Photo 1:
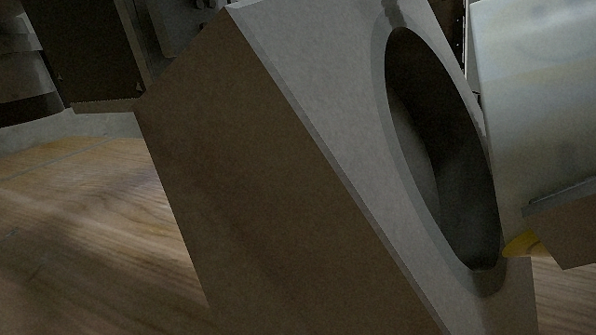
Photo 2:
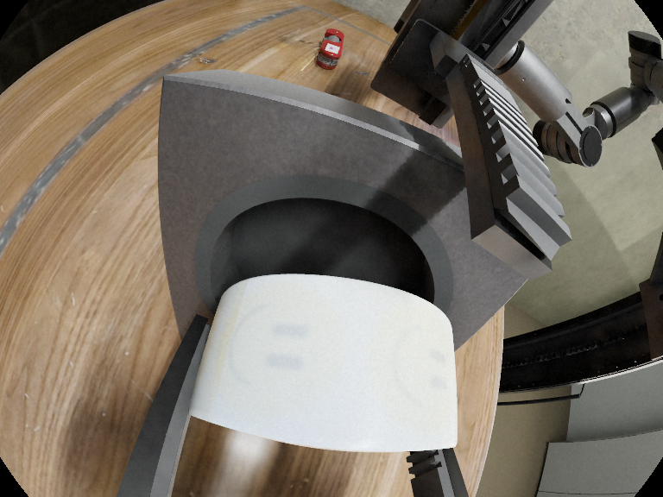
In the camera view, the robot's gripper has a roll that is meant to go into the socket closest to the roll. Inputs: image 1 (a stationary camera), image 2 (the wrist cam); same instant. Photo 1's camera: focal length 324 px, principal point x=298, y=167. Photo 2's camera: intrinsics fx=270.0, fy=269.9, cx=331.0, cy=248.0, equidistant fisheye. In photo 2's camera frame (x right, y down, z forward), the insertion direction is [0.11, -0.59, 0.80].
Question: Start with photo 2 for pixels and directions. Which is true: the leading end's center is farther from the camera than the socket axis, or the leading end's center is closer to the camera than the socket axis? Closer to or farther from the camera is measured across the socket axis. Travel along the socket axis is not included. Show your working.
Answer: Photo 2: leading end at x=331, y=337, socket at x=314, y=303
Photo 1: leading end at x=485, y=132, socket at x=451, y=142
Let g be the gap along the axis, d the offset away from photo 2's camera, and s the offset to the right in photo 2
s ≈ 6.3 mm
In photo 2 it looks 8.5 mm out along the axis: 0.76 g + 0.65 d - 0.03 s = 8.5
In photo 1 it looks 0.4 mm across the axis (down is positive): 0.81 d - 0.59 s = 0.4
Solving: g = 7.1 mm, d = 5.1 mm
=> Farther

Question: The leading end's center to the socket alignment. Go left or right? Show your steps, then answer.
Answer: Leading end at x=331, y=337, socket at x=314, y=303
Gap along the axis ≈ 7.2 mm
Pushed straight in, it lands at x=333, y=318
Its miss has a component of 21.3 px right
Scale that way ≈ 3.39 px/mm
Offset = 21.3 / 3.39 = 6.3 mm
=> Left

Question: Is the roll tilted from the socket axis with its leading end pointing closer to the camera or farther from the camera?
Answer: Closer
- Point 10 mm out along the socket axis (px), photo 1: x=491, y=129
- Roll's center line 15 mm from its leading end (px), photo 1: x=554, y=122
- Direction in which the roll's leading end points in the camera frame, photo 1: [-0.85, 0.12, 0.52]
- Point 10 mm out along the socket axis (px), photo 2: x=308, y=331
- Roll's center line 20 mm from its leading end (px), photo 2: x=321, y=406
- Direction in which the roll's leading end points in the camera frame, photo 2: [0.13, -0.77, 0.62]
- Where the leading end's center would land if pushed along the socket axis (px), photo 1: x=459, y=141
